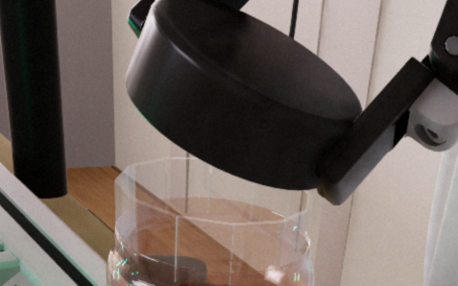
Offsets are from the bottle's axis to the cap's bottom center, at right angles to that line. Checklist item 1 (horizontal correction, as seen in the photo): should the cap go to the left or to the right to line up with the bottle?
Left
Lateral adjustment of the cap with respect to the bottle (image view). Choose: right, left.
Left
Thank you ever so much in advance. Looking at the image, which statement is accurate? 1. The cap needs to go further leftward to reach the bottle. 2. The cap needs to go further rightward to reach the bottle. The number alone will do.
1
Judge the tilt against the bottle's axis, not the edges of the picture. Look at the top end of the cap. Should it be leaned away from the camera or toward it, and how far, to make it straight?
Away from the camera, 11 degrees
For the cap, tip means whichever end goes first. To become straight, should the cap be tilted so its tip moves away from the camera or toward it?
It should be tilted so its tip moves toward the camera.
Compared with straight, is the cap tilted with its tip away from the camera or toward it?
It's tilted with its tip away from the camera.
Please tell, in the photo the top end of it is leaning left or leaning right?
right
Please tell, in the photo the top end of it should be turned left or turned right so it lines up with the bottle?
left
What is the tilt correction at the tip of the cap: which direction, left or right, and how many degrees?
Right, 17°
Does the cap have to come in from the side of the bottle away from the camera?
Yes
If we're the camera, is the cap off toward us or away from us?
away from us
